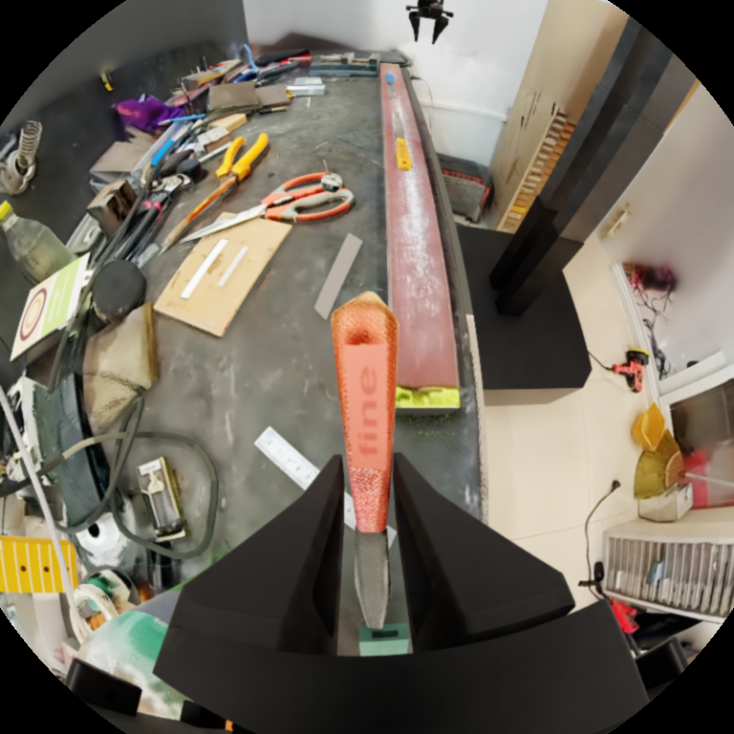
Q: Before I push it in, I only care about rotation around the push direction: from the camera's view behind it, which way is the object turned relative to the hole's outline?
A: Clockwise
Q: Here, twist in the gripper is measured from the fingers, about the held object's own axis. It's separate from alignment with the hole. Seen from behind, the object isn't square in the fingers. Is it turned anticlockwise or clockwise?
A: clockwise
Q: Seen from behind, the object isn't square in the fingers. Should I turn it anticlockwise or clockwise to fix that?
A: anticlockwise
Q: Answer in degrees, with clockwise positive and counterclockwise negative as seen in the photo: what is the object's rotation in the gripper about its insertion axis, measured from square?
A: +12°
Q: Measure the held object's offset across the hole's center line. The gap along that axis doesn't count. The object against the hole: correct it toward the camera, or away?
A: away
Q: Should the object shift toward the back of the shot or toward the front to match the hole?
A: Toward the back
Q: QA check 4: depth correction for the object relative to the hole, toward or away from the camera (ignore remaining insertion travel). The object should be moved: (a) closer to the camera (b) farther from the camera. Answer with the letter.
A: b
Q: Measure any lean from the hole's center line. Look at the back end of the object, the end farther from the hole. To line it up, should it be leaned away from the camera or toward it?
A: Away
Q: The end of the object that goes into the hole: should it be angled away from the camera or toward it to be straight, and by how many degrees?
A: Toward the camera, 4°
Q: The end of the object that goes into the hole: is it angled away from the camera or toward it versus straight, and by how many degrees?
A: Away from the camera, 4°
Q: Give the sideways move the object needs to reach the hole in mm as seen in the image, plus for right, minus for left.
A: +6.3 mm
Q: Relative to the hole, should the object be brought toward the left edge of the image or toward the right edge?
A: It should be brought toward the right edge.
